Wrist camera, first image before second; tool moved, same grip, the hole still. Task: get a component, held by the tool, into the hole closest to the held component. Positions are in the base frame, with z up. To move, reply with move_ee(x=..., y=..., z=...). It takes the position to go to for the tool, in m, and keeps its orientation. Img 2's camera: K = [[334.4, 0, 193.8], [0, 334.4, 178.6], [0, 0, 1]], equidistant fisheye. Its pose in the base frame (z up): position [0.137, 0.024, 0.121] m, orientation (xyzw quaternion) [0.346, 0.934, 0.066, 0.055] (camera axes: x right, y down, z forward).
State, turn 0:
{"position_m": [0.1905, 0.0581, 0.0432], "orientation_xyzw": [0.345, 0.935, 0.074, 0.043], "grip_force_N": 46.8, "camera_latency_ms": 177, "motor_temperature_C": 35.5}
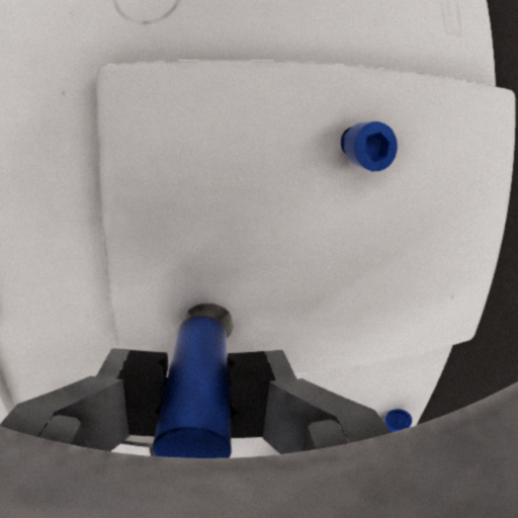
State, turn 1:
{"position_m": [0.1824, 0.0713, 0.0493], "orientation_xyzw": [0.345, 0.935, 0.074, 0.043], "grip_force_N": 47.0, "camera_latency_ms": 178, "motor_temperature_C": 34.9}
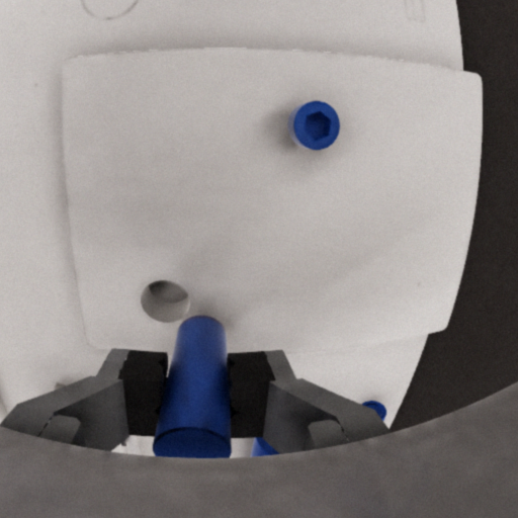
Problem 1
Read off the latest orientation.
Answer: [0.345, 0.935, 0.074, 0.043]

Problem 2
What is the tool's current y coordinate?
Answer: 0.0713 m
